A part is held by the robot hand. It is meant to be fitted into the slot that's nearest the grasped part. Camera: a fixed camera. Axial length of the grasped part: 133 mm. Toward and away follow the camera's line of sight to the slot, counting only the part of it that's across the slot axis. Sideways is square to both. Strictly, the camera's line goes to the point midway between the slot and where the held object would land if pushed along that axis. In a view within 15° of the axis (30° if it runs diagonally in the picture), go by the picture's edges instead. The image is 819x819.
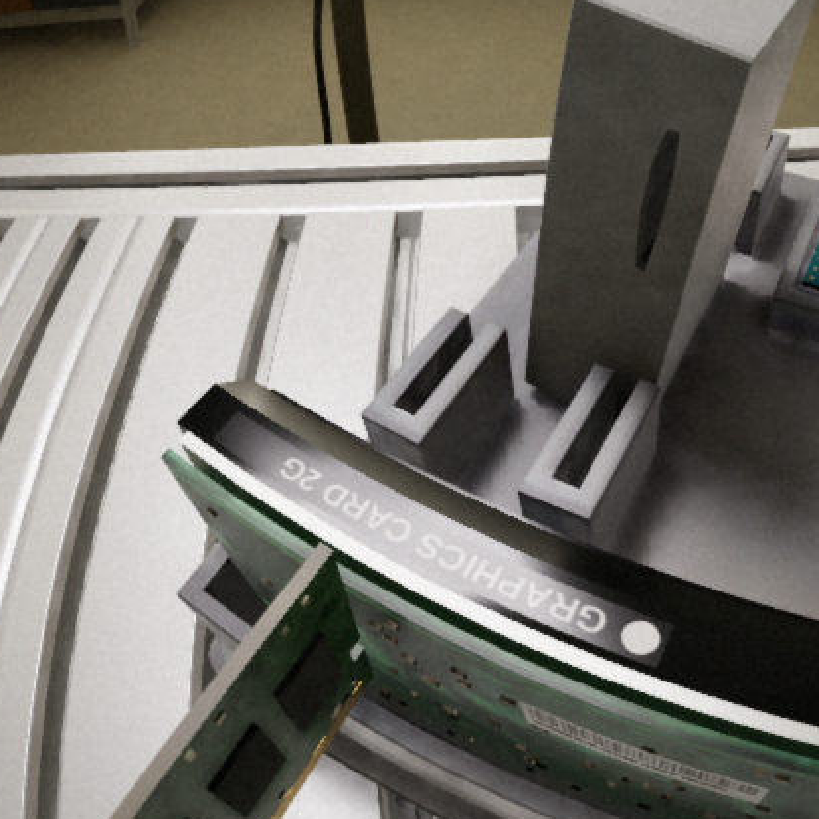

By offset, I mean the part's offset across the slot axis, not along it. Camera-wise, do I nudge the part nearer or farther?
farther
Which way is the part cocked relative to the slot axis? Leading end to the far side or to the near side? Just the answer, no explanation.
far side
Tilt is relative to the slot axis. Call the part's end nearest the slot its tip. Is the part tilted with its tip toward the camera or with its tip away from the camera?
It's tilted 5° with its tip away from the camera.
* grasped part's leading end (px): (350, 620)
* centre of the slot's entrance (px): (653, 204)
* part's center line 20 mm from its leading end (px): (242, 773)
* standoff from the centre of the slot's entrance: 86 mm
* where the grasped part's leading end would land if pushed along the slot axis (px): (664, 170)
